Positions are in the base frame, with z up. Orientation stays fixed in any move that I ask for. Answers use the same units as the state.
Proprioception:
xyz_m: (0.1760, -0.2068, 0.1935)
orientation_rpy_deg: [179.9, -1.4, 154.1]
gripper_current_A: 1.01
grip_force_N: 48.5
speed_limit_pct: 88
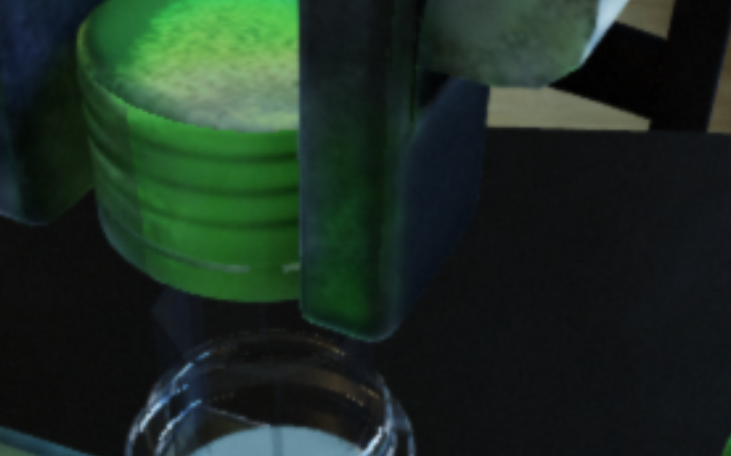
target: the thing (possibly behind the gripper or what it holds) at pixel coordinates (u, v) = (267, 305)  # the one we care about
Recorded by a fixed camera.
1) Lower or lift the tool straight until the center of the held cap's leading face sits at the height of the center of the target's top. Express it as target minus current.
(0.0000, 0.0000, -0.0133)
